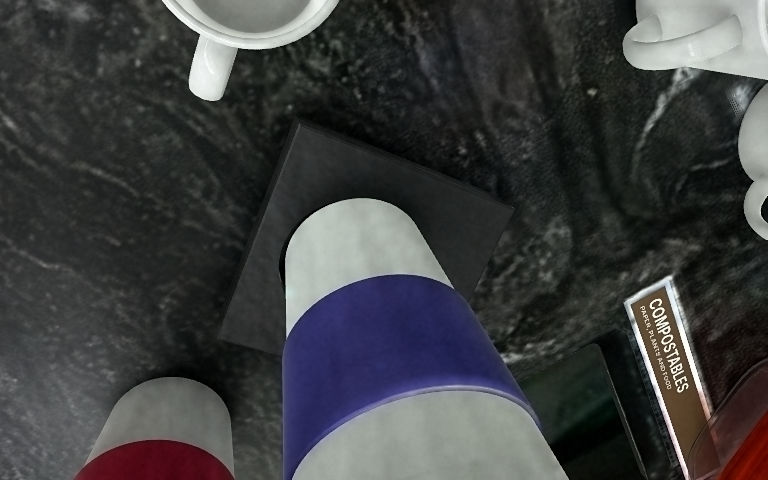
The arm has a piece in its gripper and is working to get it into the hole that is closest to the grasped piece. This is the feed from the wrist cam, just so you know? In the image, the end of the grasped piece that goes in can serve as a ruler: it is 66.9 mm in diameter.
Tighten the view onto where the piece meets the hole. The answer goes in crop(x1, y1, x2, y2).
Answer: crop(90, 30, 540, 480)
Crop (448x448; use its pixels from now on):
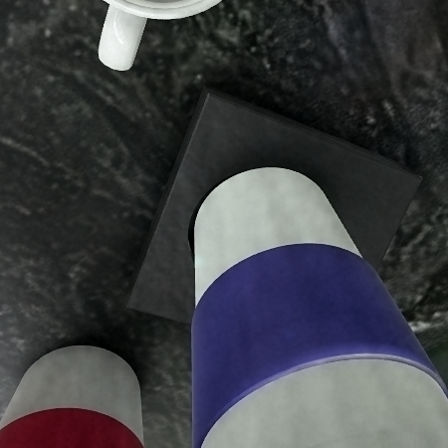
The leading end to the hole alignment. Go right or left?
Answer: Left
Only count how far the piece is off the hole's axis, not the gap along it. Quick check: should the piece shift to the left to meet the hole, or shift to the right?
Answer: It should shift to the left.
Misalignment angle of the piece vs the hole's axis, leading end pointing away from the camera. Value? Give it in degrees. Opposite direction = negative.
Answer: -16
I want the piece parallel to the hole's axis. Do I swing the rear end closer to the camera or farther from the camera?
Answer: Closer
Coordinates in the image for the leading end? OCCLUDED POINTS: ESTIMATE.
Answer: (262, 221)
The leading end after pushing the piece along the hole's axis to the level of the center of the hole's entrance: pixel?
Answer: (259, 214)
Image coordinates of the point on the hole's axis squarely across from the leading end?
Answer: (260, 243)
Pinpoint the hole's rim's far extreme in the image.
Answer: (280, 290)
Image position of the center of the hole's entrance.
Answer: (257, 235)
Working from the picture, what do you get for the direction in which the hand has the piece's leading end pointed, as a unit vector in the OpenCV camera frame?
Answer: [-0.21, -0.59, 0.78]
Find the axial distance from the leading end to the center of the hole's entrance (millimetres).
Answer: 9.9 mm
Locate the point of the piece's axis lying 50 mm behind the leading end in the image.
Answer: (283, 294)
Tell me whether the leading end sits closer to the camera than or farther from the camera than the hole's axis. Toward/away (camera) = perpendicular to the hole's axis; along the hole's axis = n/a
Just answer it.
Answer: Closer
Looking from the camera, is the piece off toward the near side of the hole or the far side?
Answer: Near side
